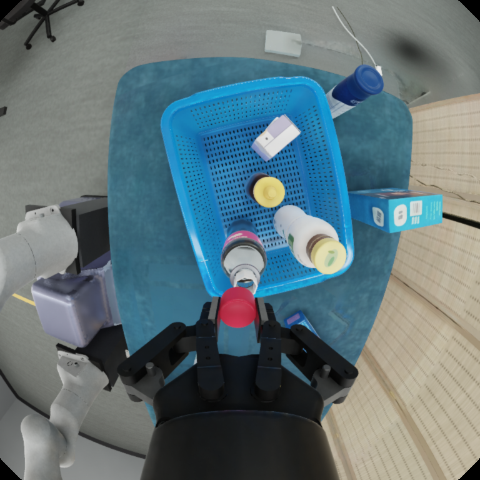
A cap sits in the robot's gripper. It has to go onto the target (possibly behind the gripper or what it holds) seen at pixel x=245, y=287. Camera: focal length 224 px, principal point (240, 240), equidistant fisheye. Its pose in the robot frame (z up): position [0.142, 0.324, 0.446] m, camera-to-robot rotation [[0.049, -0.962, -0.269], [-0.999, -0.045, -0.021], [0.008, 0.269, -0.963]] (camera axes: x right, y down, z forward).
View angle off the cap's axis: 33°
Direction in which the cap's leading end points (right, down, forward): [-0.01, -0.30, 0.95]
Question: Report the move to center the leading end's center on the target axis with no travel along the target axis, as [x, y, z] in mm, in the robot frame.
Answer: [-2.5, -8.1, 0.0]
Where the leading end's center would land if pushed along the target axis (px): (237, 284)
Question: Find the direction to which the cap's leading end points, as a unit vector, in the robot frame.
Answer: [0.04, 0.00, -1.00]
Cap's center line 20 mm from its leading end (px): (237, 314)
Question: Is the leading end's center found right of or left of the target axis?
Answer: Left
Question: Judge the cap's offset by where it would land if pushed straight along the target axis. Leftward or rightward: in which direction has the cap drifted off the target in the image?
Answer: Leftward
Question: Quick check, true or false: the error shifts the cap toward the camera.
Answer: True
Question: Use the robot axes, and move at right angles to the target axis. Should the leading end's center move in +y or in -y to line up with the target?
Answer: -y
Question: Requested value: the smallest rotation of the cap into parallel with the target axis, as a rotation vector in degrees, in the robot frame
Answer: [0, 2, 0]
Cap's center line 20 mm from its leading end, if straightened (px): (237, 313)
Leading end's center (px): (237, 301)
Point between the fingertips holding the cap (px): (237, 310)
